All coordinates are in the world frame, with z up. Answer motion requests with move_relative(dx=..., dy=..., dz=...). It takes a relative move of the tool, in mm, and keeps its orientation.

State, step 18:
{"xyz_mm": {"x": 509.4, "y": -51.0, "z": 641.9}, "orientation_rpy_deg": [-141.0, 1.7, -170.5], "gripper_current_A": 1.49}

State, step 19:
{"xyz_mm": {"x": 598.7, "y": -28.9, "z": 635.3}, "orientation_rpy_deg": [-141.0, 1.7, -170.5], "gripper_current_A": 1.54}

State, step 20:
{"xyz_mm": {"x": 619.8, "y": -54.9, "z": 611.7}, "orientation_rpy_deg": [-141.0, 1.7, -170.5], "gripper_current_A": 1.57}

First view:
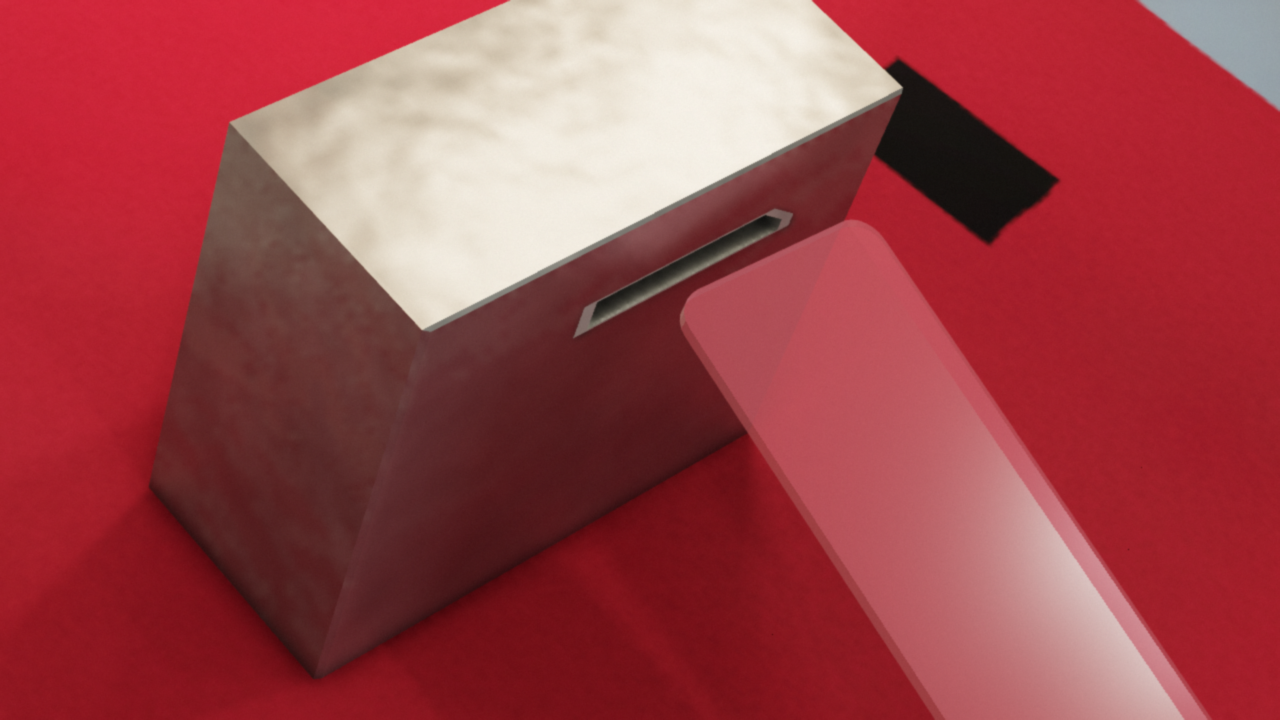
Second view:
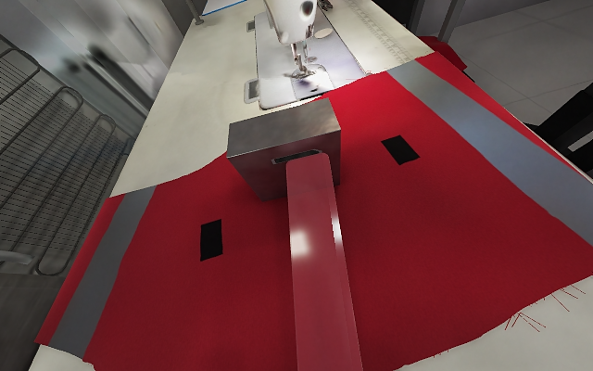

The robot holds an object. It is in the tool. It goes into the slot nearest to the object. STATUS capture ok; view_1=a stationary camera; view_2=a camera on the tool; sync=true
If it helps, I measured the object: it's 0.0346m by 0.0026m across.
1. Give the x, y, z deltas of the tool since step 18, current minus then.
{"x": 110.4, "y": -3.9, "z": -30.2}
